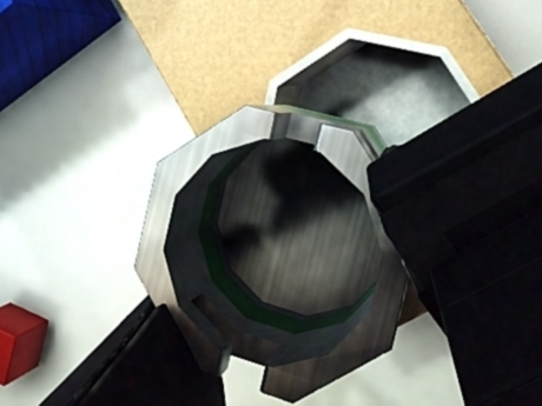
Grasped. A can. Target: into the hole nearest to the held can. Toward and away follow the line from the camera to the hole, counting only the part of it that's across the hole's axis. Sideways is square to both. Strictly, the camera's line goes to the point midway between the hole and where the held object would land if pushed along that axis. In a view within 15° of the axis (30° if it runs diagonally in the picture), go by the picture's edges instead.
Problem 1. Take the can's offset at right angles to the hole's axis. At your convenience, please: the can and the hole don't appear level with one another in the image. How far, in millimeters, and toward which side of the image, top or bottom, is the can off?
Toward the bottom, 4.6 mm
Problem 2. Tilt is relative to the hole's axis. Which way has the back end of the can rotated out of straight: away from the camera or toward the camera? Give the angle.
Toward the camera, 5.4°
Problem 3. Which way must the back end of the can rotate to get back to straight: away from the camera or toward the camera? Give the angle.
Away from the camera, 5.4°
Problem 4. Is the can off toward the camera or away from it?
away
